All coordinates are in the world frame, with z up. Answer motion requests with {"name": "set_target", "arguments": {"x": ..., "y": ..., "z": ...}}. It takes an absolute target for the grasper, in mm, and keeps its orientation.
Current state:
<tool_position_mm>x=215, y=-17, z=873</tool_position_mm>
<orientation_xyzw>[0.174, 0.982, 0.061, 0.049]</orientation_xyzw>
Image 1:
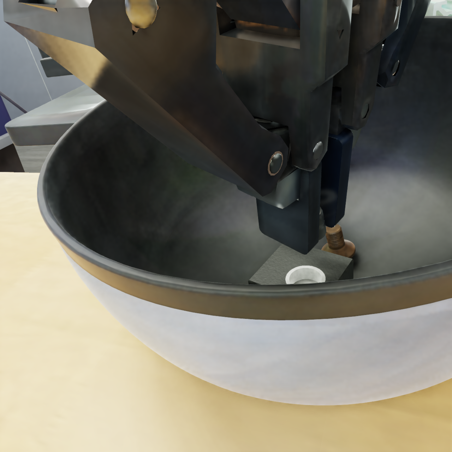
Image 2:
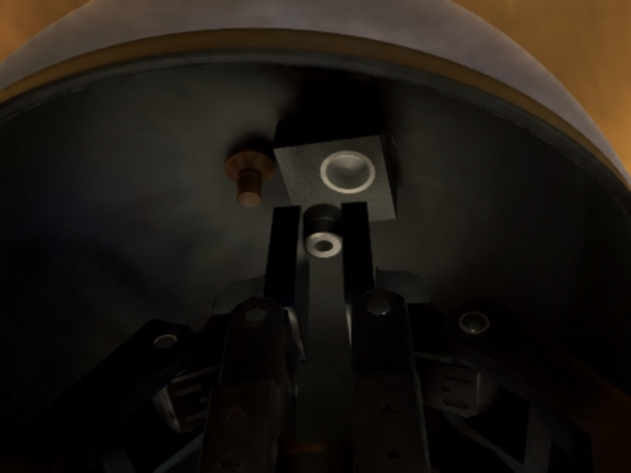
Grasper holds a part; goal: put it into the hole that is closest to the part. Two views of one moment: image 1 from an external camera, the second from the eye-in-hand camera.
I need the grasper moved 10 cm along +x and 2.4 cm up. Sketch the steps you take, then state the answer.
Now at x=215, y=-17, z=873
Move by x=100, y=0, z=24
x: 215 + 100 = 315
y: -17 + 0 = -17
z: 873 + 24 = 897
Answer: {"name": "set_target", "arguments": {"x": 315, "y": -17, "z": 897}}

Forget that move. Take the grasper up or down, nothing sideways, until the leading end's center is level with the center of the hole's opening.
{"name": "set_target", "arguments": {"x": 215, "y": -17, "z": 854}}
